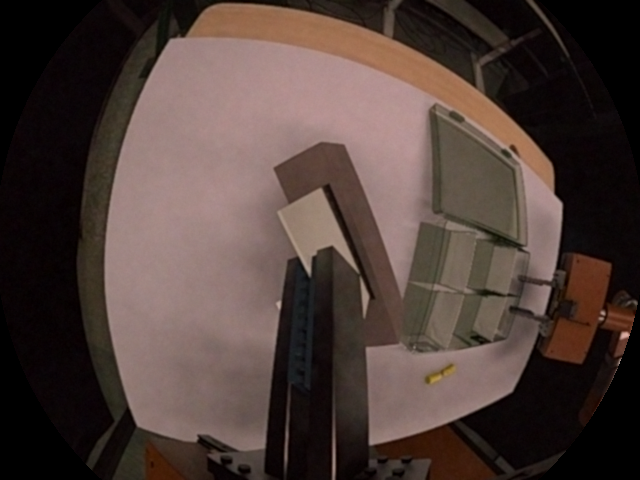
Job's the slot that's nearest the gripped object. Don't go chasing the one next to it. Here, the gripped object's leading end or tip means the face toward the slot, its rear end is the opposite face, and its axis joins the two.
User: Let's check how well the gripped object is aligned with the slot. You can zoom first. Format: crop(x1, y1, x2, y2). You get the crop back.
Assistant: crop(230, 130, 440, 340)
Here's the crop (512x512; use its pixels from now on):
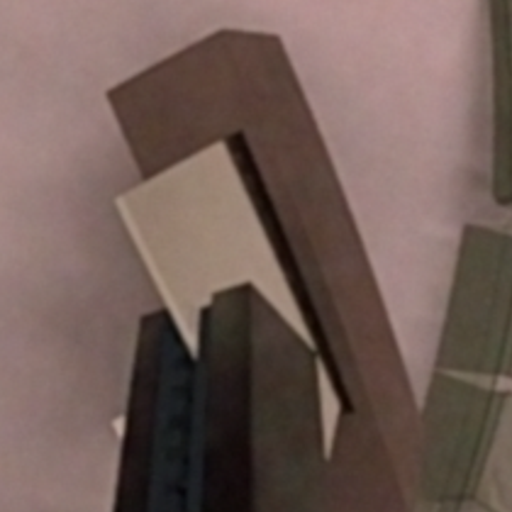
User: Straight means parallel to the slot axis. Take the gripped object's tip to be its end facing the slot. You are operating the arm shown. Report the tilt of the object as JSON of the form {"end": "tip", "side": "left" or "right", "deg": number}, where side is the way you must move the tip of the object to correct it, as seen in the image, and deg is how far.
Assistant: {"end": "tip", "side": "right", "deg": 5}
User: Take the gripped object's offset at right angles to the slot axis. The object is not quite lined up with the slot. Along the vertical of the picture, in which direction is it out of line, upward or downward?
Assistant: Upward
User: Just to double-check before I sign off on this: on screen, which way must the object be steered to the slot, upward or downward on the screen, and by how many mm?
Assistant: Downward, 0.9 mm
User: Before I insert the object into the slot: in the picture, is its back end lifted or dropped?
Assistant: Dropped
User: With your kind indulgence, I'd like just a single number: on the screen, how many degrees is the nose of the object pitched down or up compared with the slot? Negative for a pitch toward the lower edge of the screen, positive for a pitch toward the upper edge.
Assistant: +2°
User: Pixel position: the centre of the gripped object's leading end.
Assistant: x=284, y=285
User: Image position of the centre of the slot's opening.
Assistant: x=296, y=284
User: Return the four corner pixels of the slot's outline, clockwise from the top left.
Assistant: x=223, y=137, x=242, y=129, x=355, y=413, x=338, y=415
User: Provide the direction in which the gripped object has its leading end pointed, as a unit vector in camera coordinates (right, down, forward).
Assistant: [0.30, -0.40, 0.87]
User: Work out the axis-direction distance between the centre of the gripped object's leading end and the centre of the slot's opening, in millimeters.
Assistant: 3.3 mm
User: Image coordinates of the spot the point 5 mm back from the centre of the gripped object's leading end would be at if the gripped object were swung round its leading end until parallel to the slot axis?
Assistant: x=277, y=295
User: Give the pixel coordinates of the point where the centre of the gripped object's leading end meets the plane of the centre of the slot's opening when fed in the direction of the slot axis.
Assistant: x=289, y=279
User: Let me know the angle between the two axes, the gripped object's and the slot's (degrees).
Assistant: 5°
